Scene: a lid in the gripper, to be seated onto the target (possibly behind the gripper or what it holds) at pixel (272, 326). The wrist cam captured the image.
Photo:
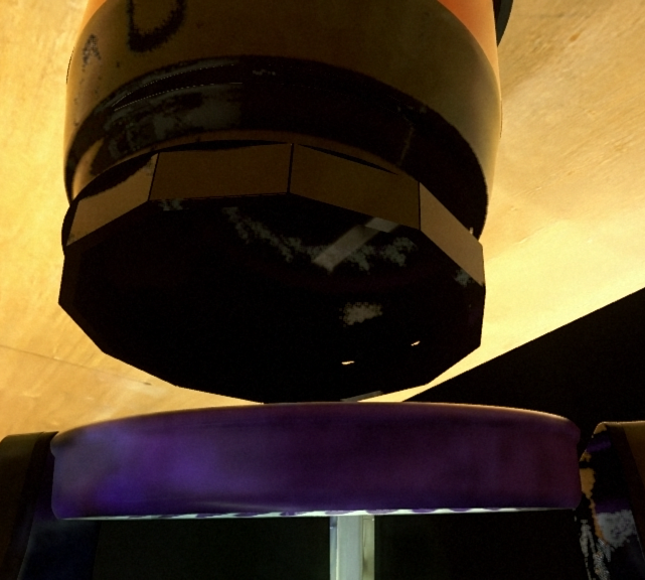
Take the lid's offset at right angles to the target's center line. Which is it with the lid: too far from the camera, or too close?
Too far from the camera, 1.9 mm.
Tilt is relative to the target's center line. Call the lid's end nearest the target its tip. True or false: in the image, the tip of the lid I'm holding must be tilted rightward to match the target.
True
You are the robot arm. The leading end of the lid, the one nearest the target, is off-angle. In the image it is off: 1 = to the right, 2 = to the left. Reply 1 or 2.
2
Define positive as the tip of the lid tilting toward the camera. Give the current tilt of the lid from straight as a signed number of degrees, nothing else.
13
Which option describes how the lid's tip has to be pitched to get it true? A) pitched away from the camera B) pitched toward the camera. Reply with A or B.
A
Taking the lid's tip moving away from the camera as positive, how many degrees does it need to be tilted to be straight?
13°
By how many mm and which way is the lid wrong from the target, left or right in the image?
7.0 mm right
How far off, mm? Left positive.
-7.0 mm
